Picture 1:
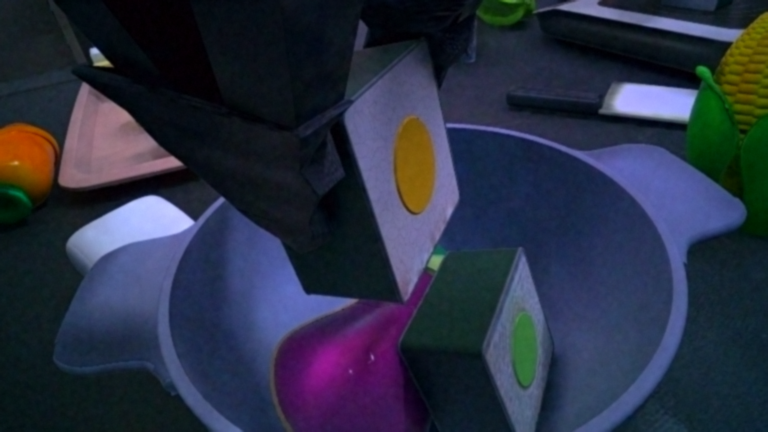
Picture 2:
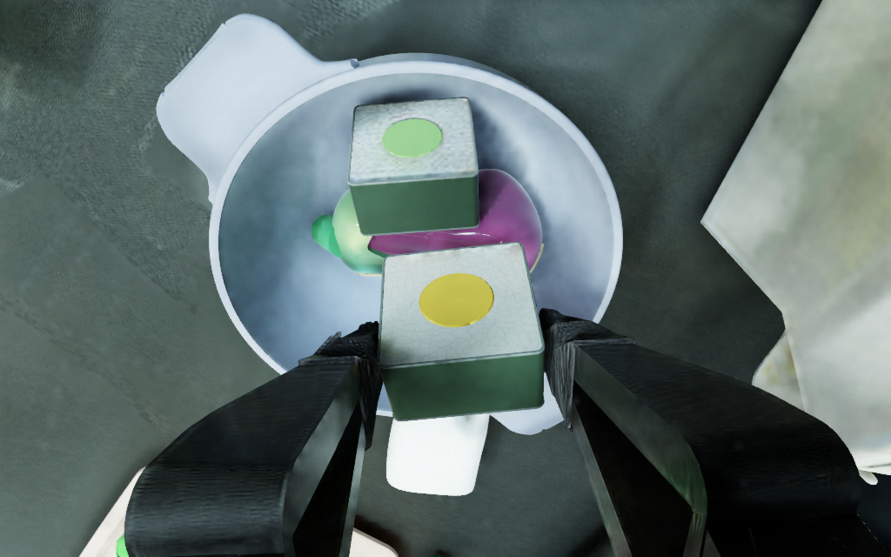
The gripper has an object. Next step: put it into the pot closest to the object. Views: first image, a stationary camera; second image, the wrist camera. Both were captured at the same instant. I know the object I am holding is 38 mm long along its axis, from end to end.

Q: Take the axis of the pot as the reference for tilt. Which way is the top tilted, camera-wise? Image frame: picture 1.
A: Away from the camera.
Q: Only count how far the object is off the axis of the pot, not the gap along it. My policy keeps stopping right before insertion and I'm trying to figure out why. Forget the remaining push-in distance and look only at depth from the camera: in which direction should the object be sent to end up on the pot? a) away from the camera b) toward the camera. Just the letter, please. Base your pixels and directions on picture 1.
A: a
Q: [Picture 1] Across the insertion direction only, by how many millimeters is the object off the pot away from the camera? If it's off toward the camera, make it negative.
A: -9.4 mm
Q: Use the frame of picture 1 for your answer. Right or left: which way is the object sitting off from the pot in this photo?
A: left
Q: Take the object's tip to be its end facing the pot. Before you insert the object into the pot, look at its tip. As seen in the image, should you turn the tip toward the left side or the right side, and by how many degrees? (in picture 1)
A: The left side, 9 degrees
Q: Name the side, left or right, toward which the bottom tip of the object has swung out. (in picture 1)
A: right
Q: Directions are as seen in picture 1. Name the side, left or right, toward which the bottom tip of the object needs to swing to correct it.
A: left
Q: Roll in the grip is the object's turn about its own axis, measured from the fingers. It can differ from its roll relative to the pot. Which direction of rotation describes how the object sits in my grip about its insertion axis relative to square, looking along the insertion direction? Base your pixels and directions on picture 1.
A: Counterclockwise
